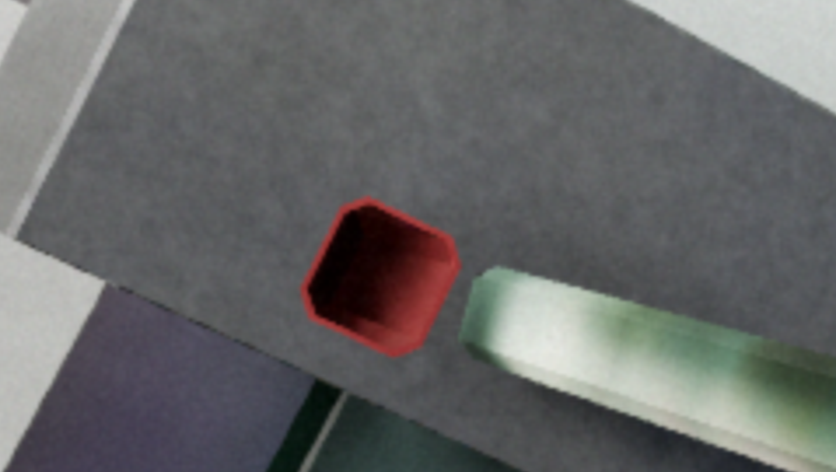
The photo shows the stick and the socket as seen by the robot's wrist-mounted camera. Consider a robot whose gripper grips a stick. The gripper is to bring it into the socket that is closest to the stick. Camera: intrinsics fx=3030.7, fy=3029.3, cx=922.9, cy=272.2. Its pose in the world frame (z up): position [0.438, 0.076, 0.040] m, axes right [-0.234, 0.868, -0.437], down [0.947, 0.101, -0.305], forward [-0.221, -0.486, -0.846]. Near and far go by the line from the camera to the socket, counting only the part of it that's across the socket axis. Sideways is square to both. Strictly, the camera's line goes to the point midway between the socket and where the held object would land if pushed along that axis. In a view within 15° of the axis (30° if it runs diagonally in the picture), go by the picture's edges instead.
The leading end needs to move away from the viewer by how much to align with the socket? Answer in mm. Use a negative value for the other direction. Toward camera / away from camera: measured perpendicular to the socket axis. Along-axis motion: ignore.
-5.0
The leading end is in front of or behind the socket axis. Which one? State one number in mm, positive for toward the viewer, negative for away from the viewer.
-5.0
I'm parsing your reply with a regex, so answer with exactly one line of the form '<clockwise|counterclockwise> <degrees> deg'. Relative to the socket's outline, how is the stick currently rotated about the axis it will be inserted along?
counterclockwise 11 deg
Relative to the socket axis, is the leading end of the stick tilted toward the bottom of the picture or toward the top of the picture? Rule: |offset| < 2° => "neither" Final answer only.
neither
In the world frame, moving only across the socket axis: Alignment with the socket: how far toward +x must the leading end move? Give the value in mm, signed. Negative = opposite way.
0.2
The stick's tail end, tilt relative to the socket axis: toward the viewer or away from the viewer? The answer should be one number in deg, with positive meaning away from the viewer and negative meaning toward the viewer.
0
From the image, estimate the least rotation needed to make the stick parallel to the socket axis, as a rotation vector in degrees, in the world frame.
[0, 1, -1]
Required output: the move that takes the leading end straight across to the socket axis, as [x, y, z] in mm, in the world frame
[0.2, -2.7, 4.2]
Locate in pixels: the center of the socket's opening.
x=381, y=277
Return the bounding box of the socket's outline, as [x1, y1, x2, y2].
[310, 206, 450, 347]
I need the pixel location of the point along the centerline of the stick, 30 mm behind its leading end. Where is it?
x=742, y=390
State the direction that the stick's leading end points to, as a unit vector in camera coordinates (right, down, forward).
[-0.46, -0.09, 0.88]
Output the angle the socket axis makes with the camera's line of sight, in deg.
18°
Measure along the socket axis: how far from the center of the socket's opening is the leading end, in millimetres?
7.8 mm
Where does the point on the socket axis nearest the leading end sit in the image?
x=425, y=294
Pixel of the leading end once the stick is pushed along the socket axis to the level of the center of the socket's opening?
x=465, y=301
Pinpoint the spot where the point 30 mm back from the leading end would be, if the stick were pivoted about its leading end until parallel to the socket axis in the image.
x=735, y=403
